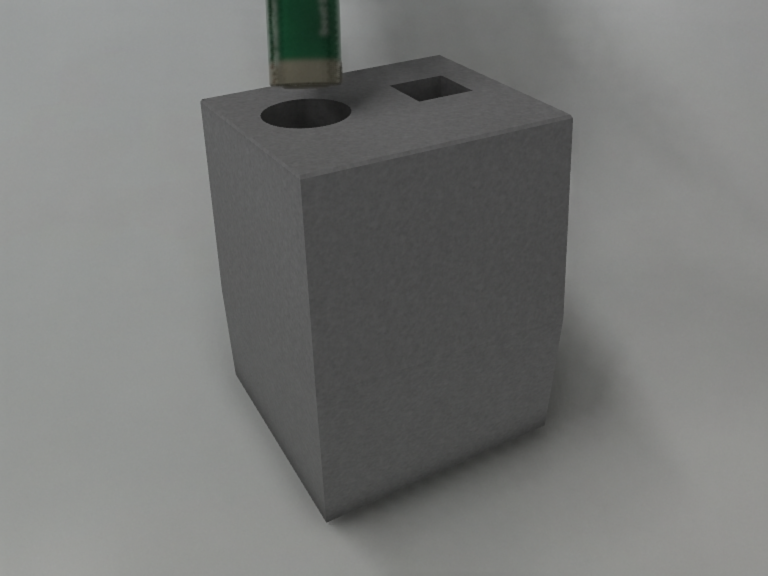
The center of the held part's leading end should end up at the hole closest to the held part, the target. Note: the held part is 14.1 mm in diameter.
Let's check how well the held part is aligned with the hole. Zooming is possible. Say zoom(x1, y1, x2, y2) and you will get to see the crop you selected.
zoom(240, 0, 430, 190)
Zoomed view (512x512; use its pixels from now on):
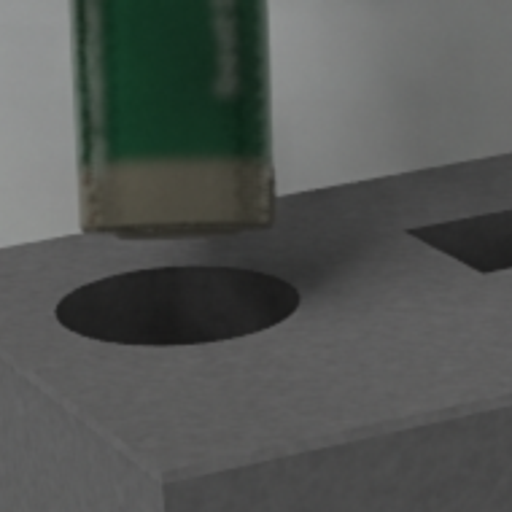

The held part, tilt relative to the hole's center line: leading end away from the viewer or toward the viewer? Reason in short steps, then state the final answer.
If it were straight, the held part would be seen about 73° from end-on
It's seen about 92° from end-on
Its back end leans 92 - 73 = 19° away from the viewer, so its leading end points toward the viewer
Final answer: toward
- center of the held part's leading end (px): (178, 237)
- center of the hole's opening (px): (178, 304)
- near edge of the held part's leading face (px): (179, 233)
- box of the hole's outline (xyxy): [55, 265, 299, 346]
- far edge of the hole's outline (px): (175, 266)
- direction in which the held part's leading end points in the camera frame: [0.03, 0.99, 0.14]
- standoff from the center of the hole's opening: 5.0 mm
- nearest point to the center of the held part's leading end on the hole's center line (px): (173, 237)
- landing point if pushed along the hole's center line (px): (183, 304)
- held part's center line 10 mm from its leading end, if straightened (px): (169, 98)
